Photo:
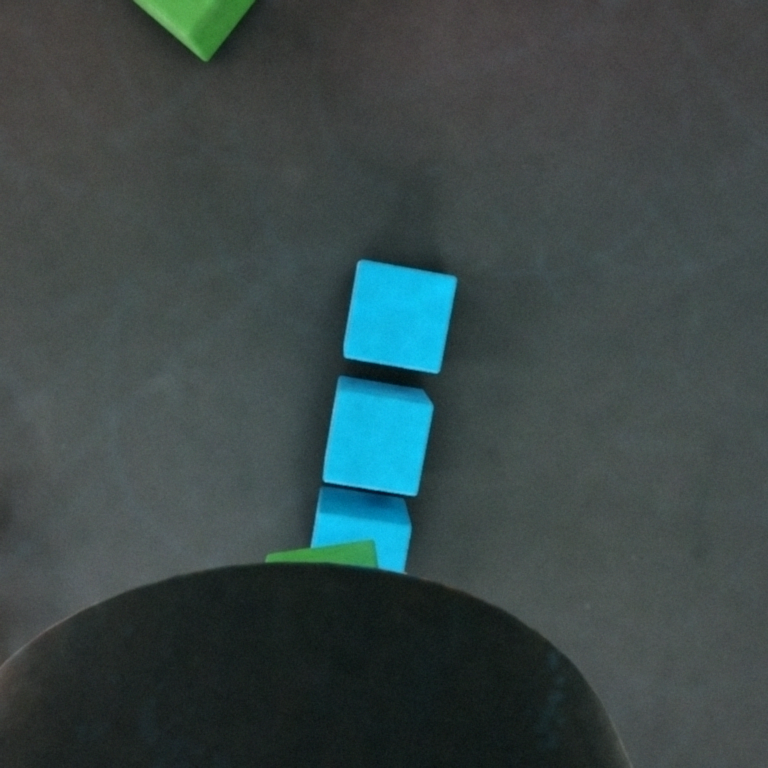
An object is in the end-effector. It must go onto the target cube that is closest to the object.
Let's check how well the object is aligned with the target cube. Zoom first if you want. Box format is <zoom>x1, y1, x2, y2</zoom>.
<zoom>150, 360, 470, 680</zoom>
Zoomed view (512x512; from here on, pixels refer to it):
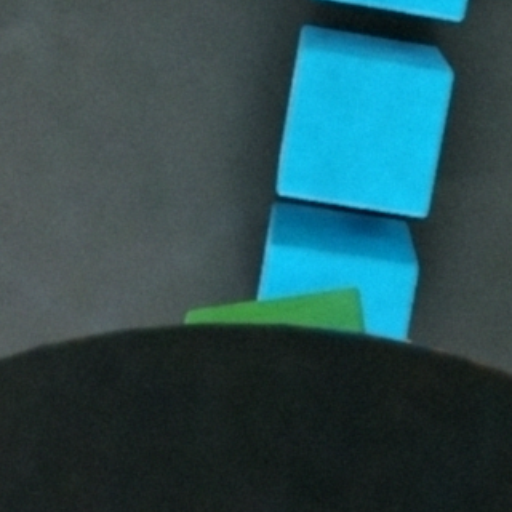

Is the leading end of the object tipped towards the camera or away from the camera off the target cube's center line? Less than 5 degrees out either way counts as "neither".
neither

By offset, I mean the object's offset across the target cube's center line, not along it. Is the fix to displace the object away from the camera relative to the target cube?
Yes

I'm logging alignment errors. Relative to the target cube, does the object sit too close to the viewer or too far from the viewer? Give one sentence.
It sits too close to the viewer.

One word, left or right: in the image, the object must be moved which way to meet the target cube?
right

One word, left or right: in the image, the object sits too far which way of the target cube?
left

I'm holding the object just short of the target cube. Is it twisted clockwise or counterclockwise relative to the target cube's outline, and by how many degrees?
Counterclockwise, 17 degrees.

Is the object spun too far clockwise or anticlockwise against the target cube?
anticlockwise

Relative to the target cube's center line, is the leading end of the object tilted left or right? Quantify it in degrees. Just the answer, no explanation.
0 degrees
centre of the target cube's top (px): (332, 325)
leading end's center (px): (285, 378)
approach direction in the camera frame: [-0.05, -0.15, 0.99]
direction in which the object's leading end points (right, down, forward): [-0.05, -0.13, 0.99]
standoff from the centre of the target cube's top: 30.5 mm
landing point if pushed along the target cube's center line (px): (288, 313)
